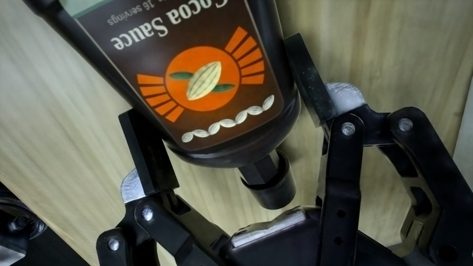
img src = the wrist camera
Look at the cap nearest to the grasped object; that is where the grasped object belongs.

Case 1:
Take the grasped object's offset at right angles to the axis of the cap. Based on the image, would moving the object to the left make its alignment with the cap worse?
Yes
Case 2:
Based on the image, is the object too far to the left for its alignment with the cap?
Yes
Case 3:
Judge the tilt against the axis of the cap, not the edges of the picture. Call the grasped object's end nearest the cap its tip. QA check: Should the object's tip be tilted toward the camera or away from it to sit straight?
The tip should be tilted 2.4° toward the camera.
